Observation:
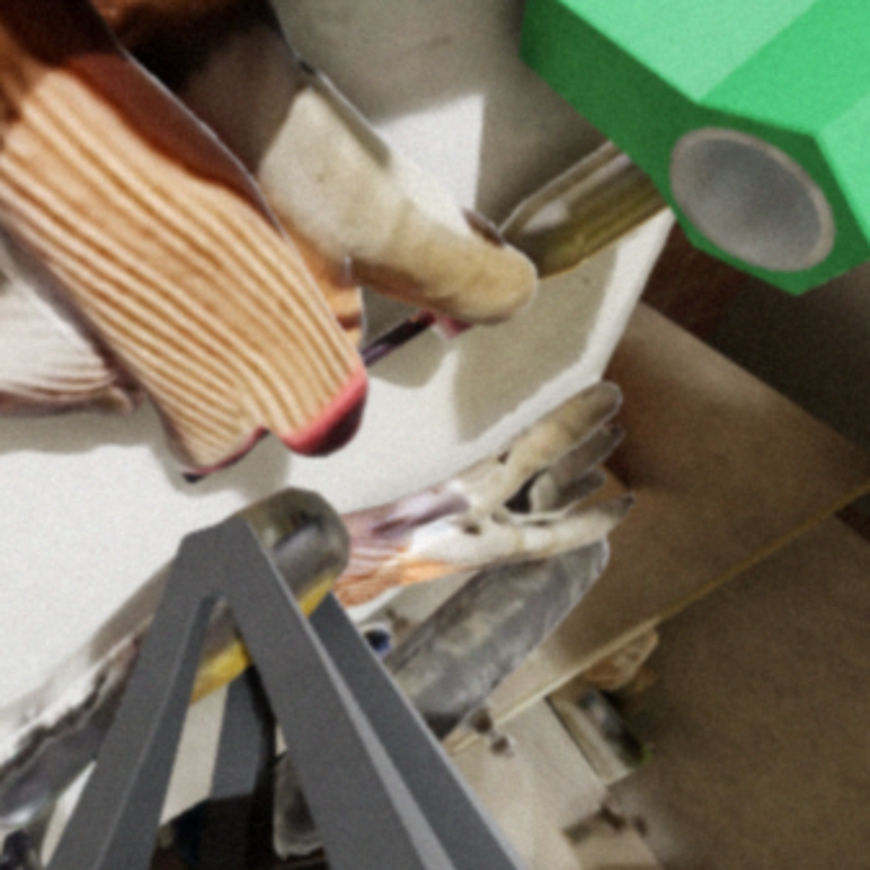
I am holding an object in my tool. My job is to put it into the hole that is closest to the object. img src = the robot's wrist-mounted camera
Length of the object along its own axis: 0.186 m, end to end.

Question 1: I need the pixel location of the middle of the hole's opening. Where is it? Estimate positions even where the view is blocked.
(741, 202)
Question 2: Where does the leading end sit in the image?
(337, 510)
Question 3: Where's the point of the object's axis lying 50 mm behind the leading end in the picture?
(159, 649)
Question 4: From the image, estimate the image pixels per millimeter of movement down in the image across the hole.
5.4
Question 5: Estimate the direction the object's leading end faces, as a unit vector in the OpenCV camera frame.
[0.79, -0.61, 0.00]
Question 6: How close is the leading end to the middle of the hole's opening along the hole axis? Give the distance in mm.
99.6 mm
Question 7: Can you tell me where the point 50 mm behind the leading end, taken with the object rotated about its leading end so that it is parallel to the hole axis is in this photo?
(176, 638)
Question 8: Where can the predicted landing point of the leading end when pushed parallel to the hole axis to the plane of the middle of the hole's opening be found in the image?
(738, 192)
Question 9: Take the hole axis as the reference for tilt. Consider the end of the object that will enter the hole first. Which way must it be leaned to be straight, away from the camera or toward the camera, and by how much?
Toward the camera, 10°
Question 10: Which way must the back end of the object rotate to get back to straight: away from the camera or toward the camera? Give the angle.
Away from the camera, 10°
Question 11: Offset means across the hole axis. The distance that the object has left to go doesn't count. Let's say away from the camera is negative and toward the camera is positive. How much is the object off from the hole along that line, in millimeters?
+1.8 mm
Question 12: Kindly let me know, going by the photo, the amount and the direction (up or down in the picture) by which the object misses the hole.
Up, 1.9 mm
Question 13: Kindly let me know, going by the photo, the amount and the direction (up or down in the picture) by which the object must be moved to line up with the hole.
Down, 1.9 mm
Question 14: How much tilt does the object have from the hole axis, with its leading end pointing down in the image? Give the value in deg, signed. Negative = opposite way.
0
